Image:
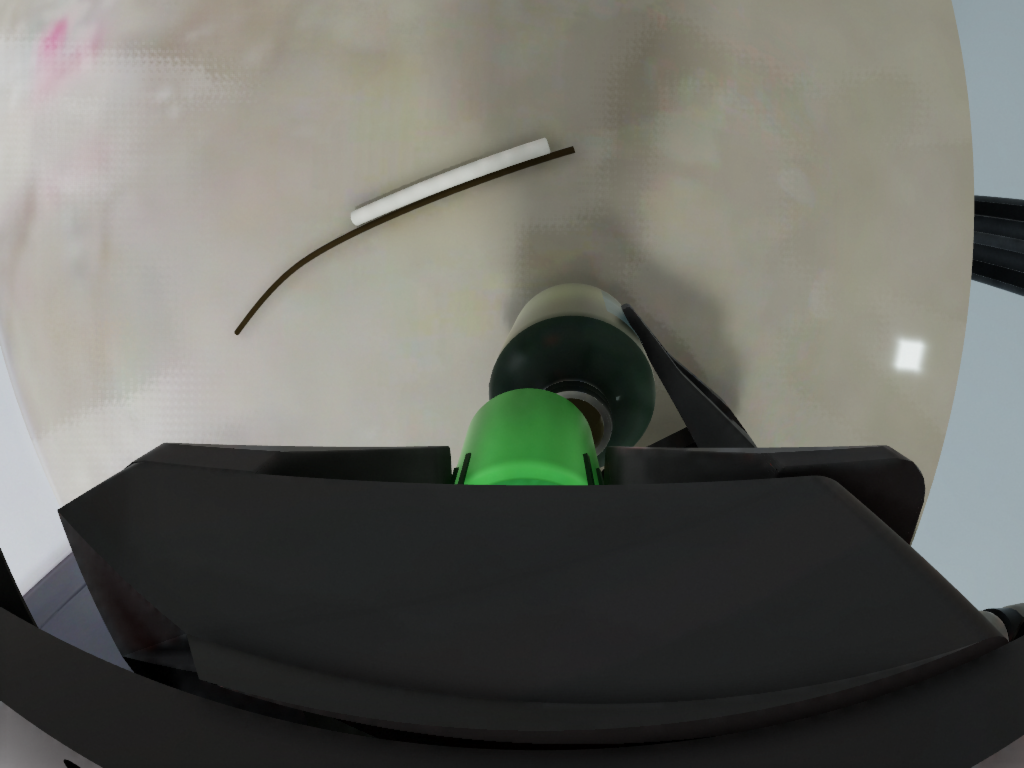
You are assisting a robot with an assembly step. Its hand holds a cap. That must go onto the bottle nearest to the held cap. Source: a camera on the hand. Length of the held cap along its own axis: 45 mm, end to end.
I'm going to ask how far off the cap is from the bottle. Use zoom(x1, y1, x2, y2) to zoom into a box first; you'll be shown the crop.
zoom(400, 350, 640, 590)
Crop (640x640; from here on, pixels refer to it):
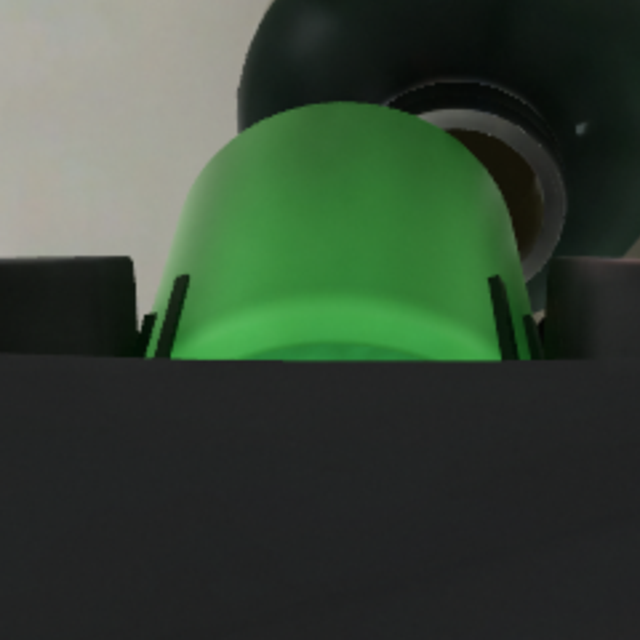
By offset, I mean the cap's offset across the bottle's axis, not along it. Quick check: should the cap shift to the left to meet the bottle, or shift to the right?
It should shift to the right.
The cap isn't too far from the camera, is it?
Yes, it is.
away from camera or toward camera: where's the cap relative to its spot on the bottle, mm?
away from camera, 1.0 mm
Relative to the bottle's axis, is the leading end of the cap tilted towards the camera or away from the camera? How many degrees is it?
0.6 degrees away
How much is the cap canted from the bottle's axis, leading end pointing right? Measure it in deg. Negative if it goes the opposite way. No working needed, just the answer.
-4.5
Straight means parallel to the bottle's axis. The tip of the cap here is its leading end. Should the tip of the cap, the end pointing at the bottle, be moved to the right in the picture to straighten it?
Yes
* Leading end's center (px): (344, 260)
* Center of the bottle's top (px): (455, 214)
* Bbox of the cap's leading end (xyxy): [175, 101, 514, 401]
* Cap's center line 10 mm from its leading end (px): (343, 306)
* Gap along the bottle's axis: 12.3 mm
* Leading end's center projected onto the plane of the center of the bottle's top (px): (354, 210)
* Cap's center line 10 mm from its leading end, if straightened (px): (335, 306)
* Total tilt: 4.6 degrees
